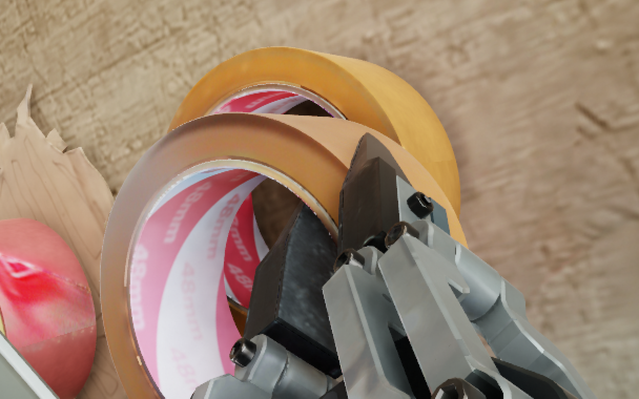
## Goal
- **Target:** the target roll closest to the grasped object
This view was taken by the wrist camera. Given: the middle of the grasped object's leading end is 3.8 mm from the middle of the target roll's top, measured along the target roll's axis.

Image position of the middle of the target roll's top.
(268, 204)

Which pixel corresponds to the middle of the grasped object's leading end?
(316, 281)

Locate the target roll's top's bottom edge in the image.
(307, 357)

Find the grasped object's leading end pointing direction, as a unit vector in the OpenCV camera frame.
[0.54, -0.06, 0.84]

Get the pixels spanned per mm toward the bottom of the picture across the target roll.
3.0

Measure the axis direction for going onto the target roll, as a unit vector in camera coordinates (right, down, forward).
[0.53, -0.07, 0.84]

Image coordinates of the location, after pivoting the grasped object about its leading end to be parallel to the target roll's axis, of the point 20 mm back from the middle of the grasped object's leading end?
(281, 294)

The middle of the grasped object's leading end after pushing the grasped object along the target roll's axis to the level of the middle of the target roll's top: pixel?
(322, 279)

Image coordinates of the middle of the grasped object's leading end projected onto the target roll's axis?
(262, 205)

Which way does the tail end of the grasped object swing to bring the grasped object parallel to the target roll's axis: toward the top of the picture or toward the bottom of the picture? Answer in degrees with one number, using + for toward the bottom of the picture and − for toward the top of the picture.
1.0

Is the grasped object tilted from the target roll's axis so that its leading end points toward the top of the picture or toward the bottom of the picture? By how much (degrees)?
1.0 deg down

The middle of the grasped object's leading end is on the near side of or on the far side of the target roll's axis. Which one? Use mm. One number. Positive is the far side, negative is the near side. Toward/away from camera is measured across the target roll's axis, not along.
-13.3
